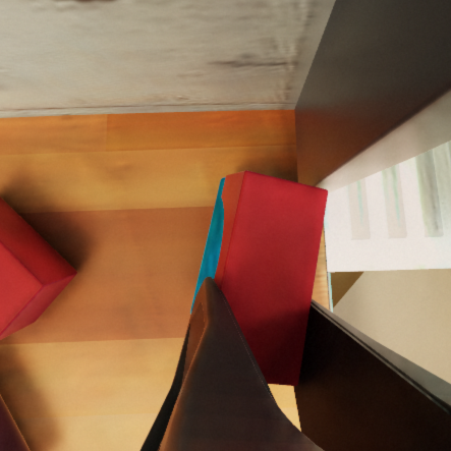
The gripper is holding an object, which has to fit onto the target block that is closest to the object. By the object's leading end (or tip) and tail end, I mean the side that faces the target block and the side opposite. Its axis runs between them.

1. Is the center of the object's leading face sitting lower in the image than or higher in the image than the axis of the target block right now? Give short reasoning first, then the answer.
Leading end at (246, 260), target block at (240, 252)
Gap along the axis ≈ 9.7 mm
Pushed straight on, it lands at (246, 256)
Its miss has a component of 4.6 px down in the image
Scale that way ≈ 2.56 px/mm
Offset = 4.6 / 2.56 = 1.8 mm
Answer: lower
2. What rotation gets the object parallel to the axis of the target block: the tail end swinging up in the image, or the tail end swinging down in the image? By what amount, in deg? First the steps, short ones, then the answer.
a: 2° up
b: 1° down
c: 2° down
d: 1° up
Leading end at (246, 260)
20 mm back along its center line: (262, 270)
If it were straight, that would be at (244, 269)
The difference has a component of 2.1 px down in the image
At about 3.21 px/mm, that's 2.1 / 3.21 = 0.7 mm
Its tail end leans asin(0.7 / 20) = 2° that way, so its leading end points up in the image
Answer: a
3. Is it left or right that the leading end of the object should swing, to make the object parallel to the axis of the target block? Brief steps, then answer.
Leading end at (246, 260)
20 mm back along its center line: (262, 270)
If it were straight, that would be at (244, 269)
The difference has a component of 18.0 px right
At about 3.04 px/mm, that's 18.0 / 3.04 = 5.9 mm
Its tail end leans asin(5.9 / 20) = 17° that way, so its leading end points left
Answer: right
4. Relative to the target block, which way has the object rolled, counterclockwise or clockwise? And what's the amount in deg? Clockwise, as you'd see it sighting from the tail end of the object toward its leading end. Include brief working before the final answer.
Across its leading end, its midline runs from (229, 345) to (261, 182)
Matched to the target block, that would run from (228, 345) to (261, 182)
So it's rolled about 0°
Answer: 0°
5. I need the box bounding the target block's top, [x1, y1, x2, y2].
[188, 176, 288, 333]
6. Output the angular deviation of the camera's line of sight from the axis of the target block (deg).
7
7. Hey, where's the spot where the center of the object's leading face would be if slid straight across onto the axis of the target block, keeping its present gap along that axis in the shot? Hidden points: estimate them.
(239, 255)
